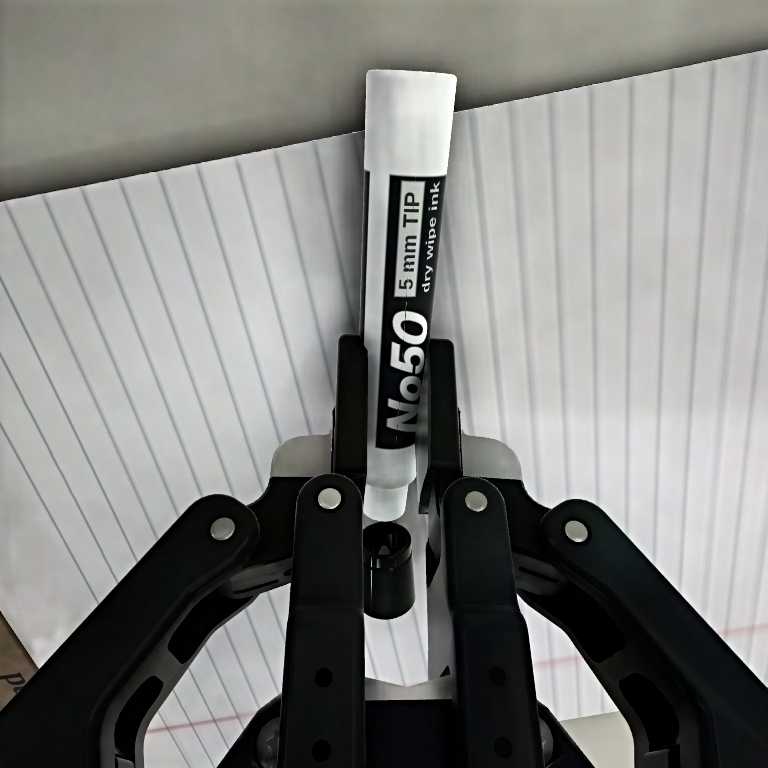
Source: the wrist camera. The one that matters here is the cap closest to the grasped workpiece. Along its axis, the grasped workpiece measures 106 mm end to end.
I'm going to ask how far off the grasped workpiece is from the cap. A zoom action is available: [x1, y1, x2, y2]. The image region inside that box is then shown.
[250, 350, 470, 570]
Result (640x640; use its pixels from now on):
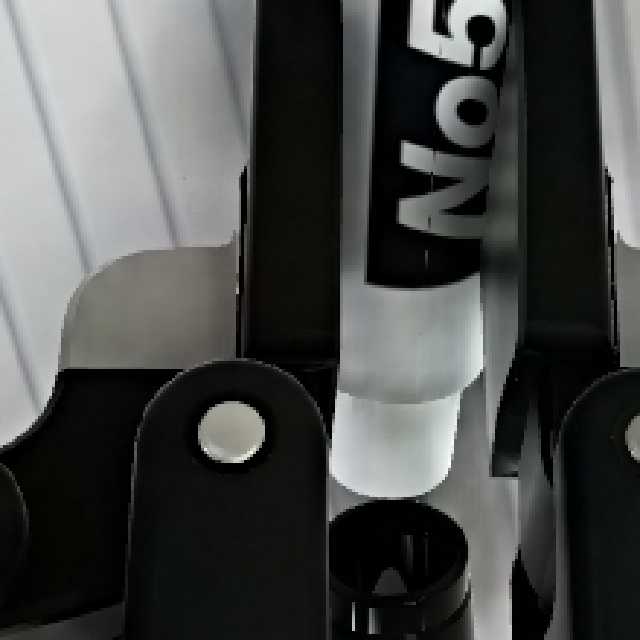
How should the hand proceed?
Swing the grasped workpiece's rear end 4° to the left, pivoting on its leading end. Then slide it straight in.
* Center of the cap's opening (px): (390, 548)
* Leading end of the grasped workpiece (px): (388, 457)
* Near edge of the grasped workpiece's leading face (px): (389, 499)
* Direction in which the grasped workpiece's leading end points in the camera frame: [-0.05, 0.89, 0.45]
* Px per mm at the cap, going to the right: 10.2
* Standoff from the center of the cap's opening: 10.9 mm
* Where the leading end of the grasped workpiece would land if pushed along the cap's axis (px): (390, 545)
